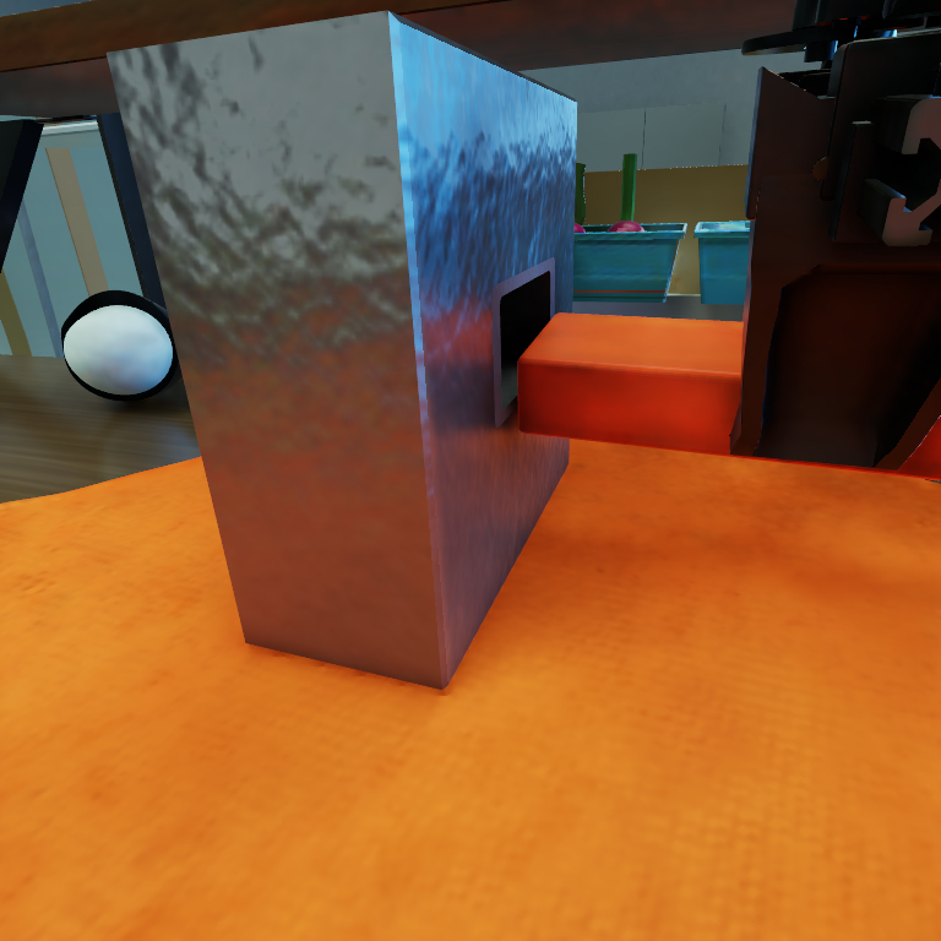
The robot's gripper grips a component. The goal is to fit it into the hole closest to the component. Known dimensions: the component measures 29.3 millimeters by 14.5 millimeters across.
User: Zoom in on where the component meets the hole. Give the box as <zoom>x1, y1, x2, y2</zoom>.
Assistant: <zoom>330, 180, 730, 580</zoom>
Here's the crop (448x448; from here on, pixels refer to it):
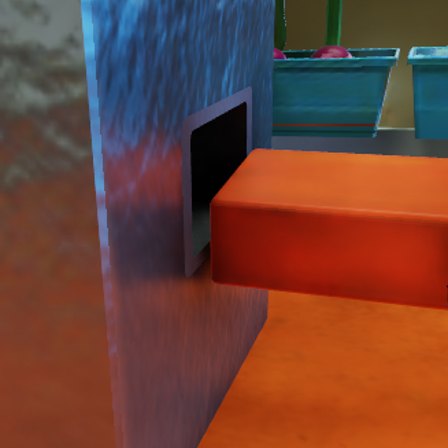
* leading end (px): x=231, y=211
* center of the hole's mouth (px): x=222, y=172
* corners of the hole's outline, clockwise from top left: x=190, y=131, x=247, y=100, x=246, y=202, x=193, y=259
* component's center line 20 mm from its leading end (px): x=349, y=221
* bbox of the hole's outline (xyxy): [190, 100, 247, 259]
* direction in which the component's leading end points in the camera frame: [-0.94, -0.13, 0.32]
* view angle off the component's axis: 76°
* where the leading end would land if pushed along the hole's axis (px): x=227, y=211
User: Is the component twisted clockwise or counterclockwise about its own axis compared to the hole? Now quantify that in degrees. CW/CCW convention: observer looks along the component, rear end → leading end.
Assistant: 5° counterclockwise
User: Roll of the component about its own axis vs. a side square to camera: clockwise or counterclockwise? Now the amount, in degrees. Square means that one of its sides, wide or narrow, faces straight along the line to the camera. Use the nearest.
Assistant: 21° counterclockwise
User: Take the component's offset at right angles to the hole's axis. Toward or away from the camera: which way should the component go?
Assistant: Toward the camera
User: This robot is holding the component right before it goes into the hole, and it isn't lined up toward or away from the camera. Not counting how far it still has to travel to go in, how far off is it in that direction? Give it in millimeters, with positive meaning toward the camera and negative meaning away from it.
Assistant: -5 mm
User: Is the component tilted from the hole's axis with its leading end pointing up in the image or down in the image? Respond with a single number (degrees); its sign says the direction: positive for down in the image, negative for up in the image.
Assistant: -1
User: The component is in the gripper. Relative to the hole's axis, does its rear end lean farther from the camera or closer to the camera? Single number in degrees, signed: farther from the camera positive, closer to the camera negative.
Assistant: 1
